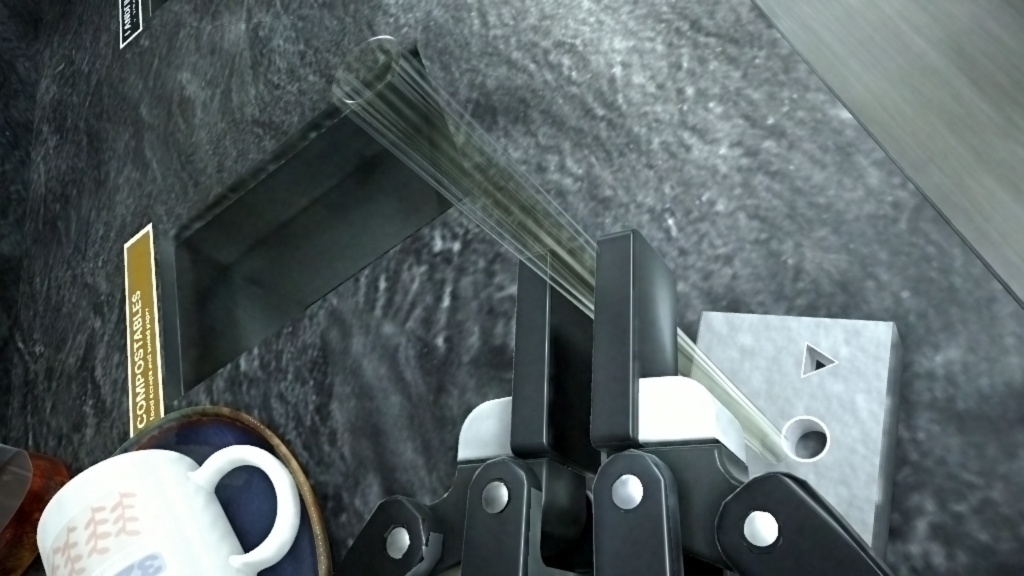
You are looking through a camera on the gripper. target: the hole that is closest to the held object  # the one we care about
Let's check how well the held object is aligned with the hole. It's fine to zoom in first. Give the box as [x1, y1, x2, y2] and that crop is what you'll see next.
[690, 380, 840, 530]
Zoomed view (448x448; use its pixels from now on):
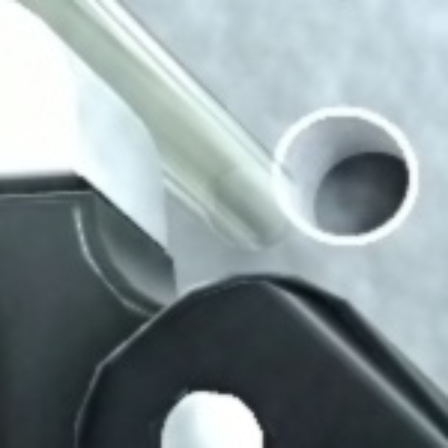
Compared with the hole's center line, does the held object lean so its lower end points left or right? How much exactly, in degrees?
0°
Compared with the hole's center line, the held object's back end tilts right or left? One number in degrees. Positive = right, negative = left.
0
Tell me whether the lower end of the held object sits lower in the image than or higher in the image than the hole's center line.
lower
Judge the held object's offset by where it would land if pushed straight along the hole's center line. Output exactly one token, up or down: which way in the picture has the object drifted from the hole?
down
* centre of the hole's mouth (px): (344, 175)
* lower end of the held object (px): (251, 202)
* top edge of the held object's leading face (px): (244, 155)
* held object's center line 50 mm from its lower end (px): (123, 85)
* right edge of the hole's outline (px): (408, 167)
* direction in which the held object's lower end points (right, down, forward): [0.50, 0.38, 0.78]
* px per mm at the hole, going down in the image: 9.0
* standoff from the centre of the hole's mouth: 9.7 mm
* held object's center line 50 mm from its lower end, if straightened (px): (124, 85)
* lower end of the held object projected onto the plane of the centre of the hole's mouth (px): (271, 220)
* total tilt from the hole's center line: 0°
